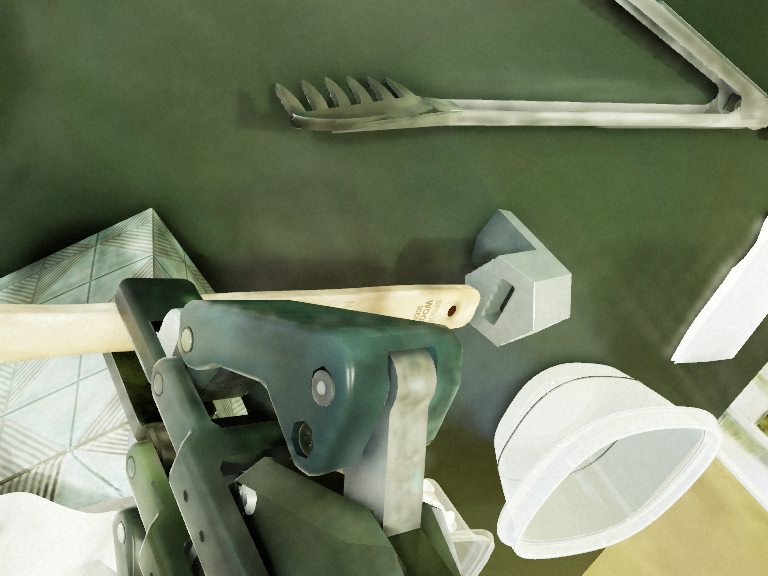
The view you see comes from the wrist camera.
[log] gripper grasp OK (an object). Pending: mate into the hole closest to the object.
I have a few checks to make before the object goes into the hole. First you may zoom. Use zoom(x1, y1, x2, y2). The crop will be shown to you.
zoom(350, 180, 570, 400)
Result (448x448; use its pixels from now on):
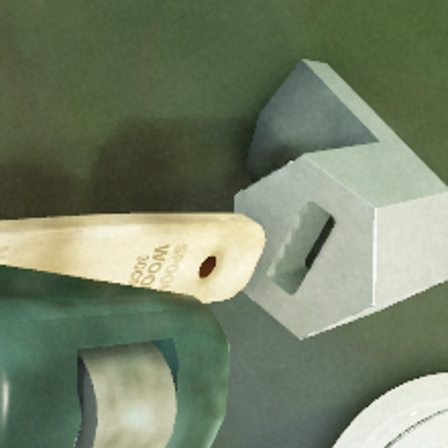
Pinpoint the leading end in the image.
(249, 255)
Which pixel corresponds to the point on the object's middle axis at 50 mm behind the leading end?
(115, 264)
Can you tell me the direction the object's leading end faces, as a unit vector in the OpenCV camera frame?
[0.69, -0.02, 0.72]
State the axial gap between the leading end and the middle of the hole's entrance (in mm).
2.3 mm
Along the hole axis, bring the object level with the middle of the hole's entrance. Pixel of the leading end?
(254, 254)
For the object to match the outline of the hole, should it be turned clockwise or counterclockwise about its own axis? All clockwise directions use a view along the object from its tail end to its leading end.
Clockwise
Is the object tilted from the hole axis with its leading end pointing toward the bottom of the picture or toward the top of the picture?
Down
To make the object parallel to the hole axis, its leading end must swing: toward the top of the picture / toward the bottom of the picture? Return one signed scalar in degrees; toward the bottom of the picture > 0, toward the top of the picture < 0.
-6
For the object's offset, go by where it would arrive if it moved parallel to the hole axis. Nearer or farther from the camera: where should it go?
nearer
